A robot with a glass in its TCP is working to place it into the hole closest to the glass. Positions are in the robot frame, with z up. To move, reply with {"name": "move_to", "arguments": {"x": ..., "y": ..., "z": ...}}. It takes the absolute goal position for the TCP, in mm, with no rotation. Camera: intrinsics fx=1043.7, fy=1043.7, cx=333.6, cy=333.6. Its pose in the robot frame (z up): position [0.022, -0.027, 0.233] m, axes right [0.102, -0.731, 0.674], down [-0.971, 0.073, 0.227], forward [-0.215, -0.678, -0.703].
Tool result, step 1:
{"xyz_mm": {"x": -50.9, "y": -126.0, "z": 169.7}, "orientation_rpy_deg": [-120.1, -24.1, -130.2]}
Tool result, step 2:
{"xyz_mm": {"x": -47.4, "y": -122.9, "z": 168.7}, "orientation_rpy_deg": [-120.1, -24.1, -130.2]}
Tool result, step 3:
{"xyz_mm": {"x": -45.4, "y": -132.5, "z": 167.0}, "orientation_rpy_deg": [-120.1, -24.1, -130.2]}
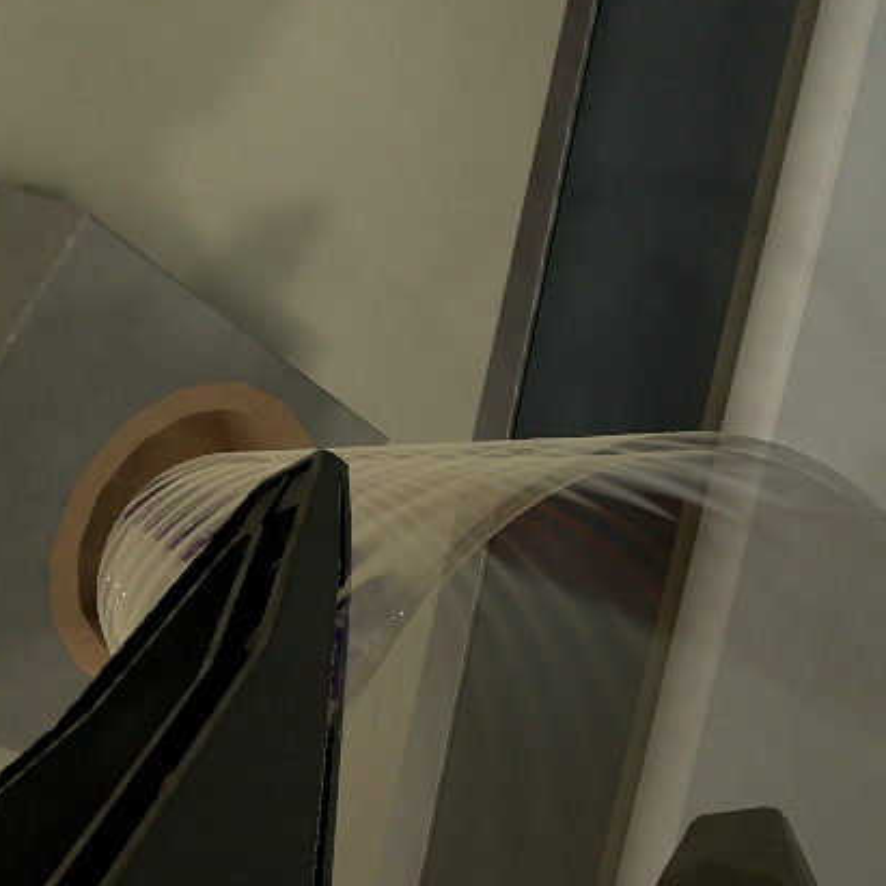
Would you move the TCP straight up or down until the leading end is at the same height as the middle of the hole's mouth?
{"name": "move_to", "arguments": {"x": -45.4, "y": -132.5, "z": 152.6}}
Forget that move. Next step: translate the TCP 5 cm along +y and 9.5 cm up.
{"name": "move_to", "arguments": {"x": -45.4, "y": -82.5, "z": 262.0}}
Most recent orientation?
[-120.1, -24.1, -130.2]
